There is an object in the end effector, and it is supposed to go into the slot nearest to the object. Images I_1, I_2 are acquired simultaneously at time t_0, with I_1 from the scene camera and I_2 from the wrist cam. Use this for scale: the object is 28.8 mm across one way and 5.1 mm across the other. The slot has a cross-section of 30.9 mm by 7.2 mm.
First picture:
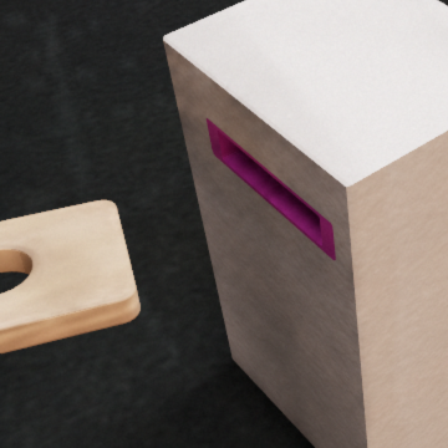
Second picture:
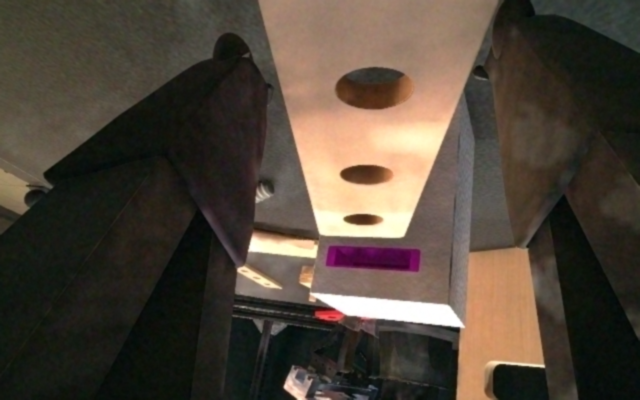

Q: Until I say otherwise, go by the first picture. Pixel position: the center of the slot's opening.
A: x=268, y=186

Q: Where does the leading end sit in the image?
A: x=128, y=254

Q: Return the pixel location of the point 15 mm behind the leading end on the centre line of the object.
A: x=35, y=275

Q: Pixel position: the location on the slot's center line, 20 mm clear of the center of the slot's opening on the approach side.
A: x=168, y=240

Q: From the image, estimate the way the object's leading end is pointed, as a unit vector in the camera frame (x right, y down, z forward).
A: [0.93, -0.22, 0.28]

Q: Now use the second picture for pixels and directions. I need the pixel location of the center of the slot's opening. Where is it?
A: x=371, y=258

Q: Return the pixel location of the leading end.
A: x=361, y=229

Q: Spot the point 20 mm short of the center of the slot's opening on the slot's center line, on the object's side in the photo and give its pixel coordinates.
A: x=355, y=241

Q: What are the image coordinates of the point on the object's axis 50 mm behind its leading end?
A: x=365, y=176

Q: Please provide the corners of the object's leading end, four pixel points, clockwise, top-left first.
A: x=321, y=221, x=402, y=223, x=402, y=238, x=321, y=236

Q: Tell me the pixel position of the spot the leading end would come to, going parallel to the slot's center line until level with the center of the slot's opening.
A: x=382, y=252

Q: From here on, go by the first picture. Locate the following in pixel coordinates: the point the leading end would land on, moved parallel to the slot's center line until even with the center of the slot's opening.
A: x=256, y=185

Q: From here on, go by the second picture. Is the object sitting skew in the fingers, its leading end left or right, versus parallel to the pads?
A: left

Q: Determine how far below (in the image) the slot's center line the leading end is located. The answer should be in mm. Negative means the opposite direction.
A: -1.7

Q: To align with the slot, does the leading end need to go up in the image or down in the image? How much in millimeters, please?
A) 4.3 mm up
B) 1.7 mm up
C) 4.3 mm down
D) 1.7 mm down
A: D

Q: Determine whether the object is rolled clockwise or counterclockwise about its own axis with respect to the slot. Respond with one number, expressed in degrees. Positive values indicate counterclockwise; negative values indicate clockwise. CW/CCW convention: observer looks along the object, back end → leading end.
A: 6.0

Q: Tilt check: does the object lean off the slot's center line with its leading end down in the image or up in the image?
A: up

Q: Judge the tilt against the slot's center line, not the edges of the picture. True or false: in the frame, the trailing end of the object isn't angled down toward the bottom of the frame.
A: False

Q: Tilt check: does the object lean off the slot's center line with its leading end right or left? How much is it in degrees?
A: left, 18.5°

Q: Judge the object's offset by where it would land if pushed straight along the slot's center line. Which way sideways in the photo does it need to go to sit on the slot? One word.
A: left

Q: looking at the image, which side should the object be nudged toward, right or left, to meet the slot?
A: left

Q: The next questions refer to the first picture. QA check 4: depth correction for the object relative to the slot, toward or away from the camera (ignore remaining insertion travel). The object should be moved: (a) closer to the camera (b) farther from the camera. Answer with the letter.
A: a

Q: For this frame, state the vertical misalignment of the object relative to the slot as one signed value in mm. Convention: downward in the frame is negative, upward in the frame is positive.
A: +1.1 mm

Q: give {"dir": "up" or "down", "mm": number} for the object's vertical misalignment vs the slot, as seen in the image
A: {"dir": "up", "mm": 1.1}
